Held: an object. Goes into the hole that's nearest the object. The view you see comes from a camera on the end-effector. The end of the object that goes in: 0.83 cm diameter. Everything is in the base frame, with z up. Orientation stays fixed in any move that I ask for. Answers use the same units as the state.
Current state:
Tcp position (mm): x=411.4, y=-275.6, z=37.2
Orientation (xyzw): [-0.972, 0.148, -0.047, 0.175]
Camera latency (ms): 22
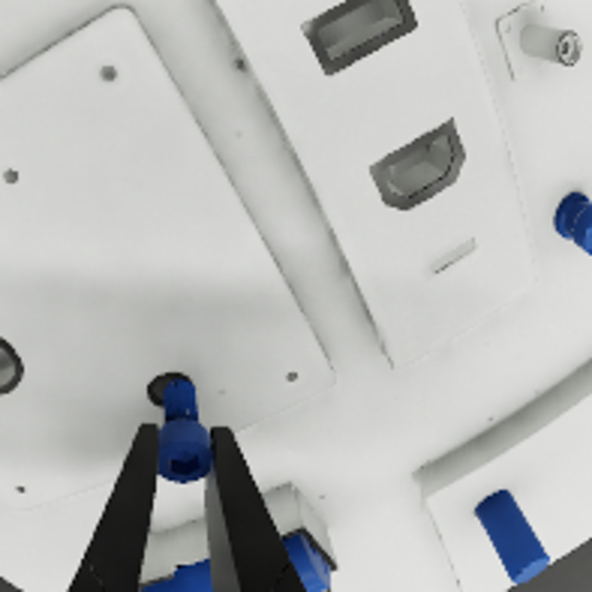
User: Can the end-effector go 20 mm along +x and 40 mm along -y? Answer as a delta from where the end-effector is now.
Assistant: x=20.0, y=-40.0, z=0.0
